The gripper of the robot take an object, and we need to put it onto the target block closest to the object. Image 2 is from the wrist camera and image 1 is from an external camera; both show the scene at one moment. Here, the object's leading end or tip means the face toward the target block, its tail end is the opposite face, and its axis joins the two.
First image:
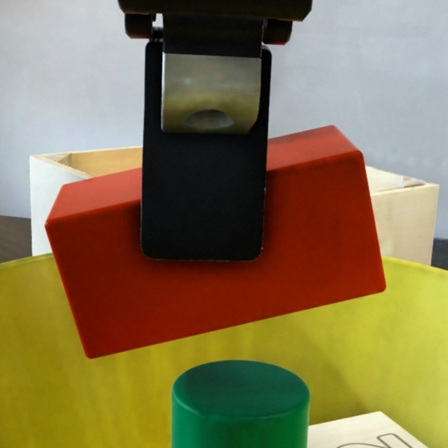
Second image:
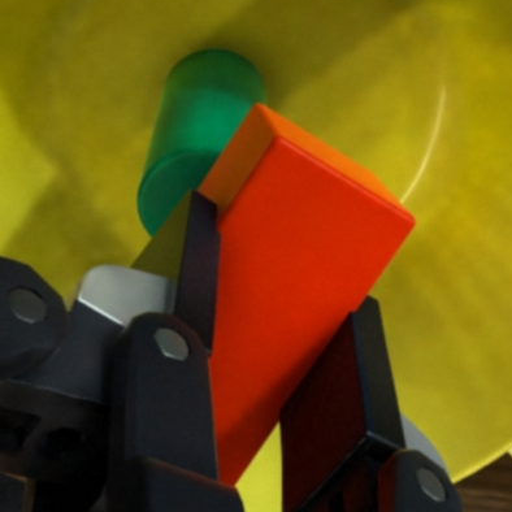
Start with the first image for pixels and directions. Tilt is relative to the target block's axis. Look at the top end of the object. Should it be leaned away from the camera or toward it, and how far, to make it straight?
Away from the camera, 2 degrees

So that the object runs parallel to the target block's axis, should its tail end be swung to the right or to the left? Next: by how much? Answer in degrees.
right, 15°

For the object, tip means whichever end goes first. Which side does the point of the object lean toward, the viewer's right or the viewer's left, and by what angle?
The viewer's right, 15°

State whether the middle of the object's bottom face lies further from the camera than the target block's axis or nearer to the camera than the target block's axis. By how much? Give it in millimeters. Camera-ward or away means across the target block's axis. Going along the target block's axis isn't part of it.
further, 7 mm
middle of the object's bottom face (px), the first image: [234, 302]
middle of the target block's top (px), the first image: [241, 386]
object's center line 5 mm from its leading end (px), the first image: [229, 280]
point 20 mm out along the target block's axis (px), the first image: [245, 295]
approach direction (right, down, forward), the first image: [-0.06, 0.95, 0.30]
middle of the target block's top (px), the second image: [202, 207]
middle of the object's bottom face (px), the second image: [233, 260]
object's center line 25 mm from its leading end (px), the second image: [248, 316]
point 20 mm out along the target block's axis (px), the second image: [196, 261]
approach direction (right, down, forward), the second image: [0.01, -0.42, 0.91]
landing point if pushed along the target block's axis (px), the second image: [234, 218]
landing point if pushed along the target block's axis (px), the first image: [231, 371]

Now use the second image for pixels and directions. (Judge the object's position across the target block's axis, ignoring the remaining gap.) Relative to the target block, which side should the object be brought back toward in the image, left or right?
Left

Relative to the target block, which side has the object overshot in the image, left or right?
Right
